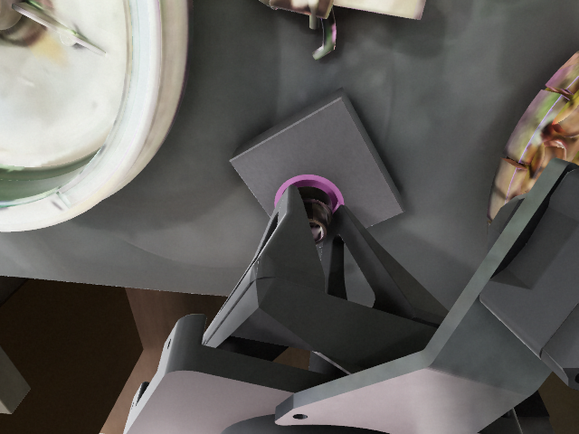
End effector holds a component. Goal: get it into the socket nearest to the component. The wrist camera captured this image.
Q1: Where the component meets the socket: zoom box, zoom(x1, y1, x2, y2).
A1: zoom(250, 120, 380, 250)
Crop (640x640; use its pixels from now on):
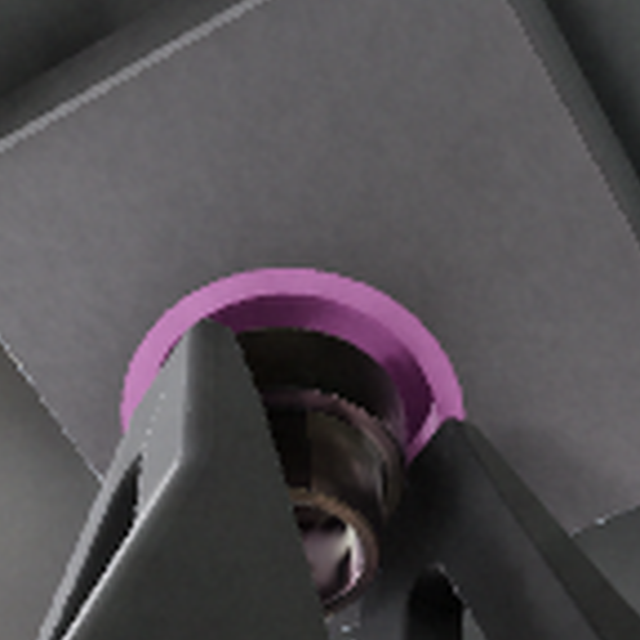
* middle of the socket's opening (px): [291, 424]
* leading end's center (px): [279, 420]
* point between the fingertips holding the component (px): [307, 416]
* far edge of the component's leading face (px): [262, 509]
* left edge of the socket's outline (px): [148, 402]
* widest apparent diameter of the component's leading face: 249 px
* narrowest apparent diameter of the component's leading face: 185 px
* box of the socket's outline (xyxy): [147, 293, 436, 545]
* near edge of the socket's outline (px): [311, 295]
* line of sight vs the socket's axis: 30.4 deg
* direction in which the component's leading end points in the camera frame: [0.01, -0.69, 0.72]
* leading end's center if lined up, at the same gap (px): [286, 456]
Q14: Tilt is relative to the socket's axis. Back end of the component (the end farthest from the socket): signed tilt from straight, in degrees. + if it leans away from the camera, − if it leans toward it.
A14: 11.3°
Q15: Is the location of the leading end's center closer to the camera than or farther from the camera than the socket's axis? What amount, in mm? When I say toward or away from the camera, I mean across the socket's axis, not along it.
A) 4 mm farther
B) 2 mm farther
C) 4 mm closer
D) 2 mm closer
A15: C
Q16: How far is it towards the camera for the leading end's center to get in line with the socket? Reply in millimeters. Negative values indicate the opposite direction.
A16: -4
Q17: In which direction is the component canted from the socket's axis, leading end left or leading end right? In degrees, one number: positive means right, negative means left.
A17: -7.1
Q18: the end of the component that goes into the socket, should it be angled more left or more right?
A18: right
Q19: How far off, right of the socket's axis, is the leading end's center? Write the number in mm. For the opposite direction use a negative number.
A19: -1
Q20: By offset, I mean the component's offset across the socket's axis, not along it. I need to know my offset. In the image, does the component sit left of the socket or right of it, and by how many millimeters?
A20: Left of it, 1 mm
